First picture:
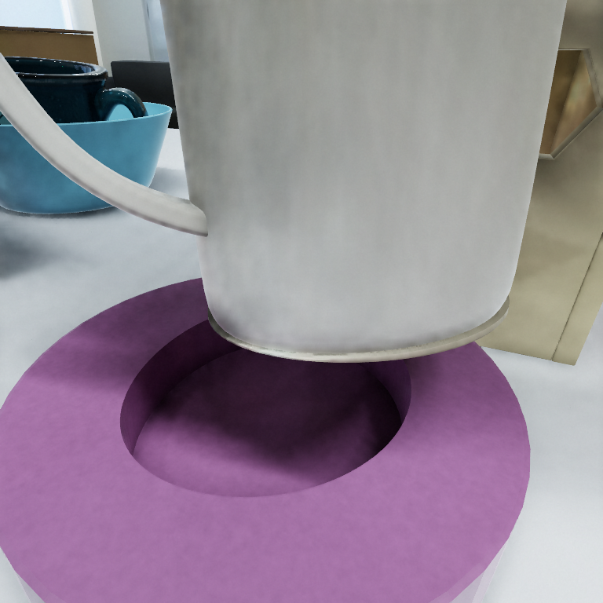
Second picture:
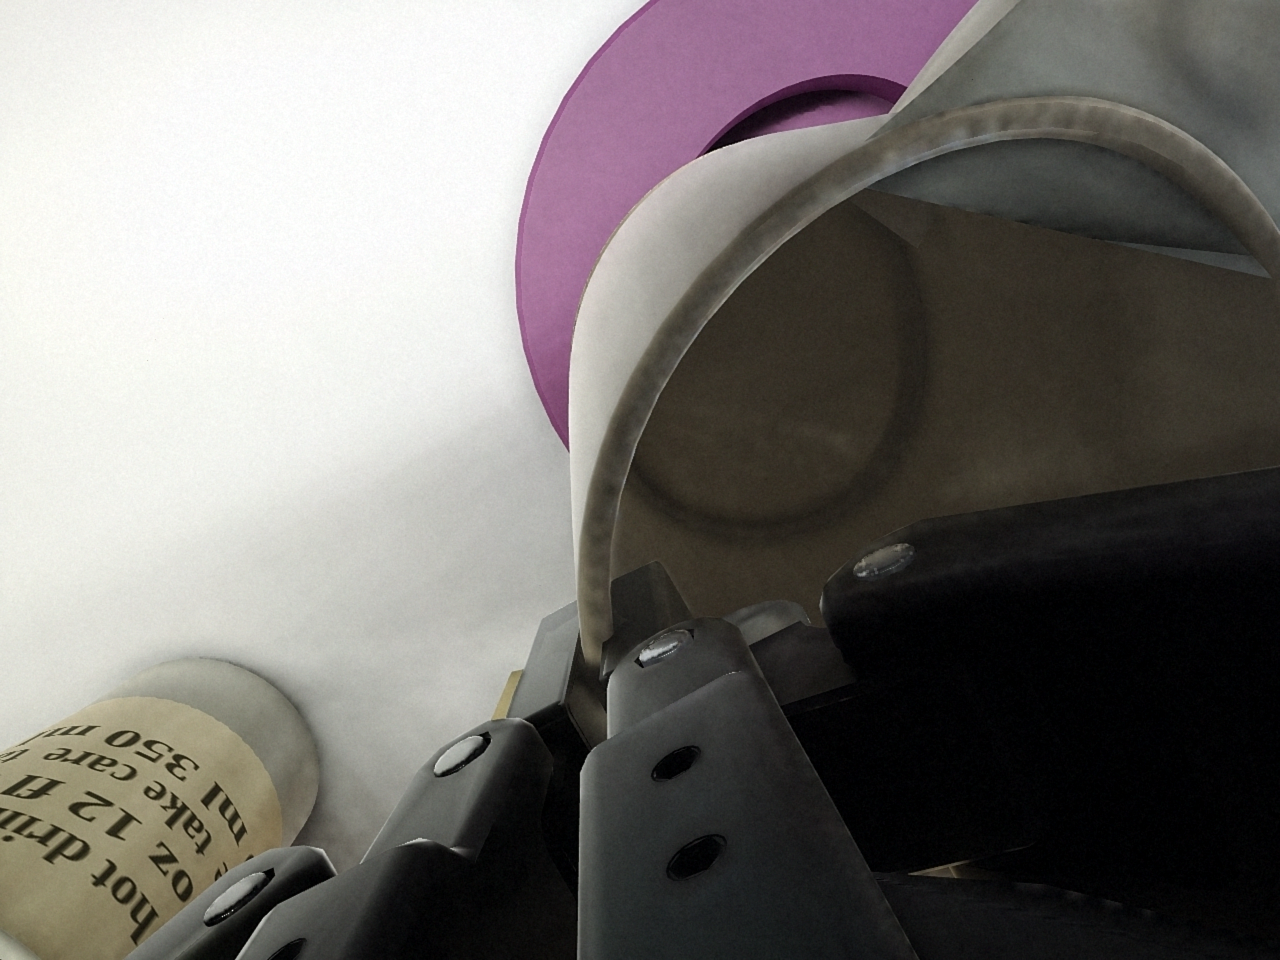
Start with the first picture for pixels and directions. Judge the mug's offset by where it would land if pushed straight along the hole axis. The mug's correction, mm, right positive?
-23.0 mm

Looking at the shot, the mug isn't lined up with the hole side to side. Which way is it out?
Right

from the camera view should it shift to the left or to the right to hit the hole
to the left

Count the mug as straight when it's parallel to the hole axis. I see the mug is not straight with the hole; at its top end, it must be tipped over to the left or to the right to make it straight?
It must be tipped to the right.

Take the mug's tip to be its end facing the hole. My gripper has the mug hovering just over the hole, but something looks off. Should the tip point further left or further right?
Further left.

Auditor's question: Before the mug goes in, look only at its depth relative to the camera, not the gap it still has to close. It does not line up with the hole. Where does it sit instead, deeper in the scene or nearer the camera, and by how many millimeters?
Deeper in the scene, 2.8 mm

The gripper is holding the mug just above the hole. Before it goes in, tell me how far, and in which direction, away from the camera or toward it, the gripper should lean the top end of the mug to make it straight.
9.8 degrees, toward the camera

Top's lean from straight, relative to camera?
9.8° away from the camera.
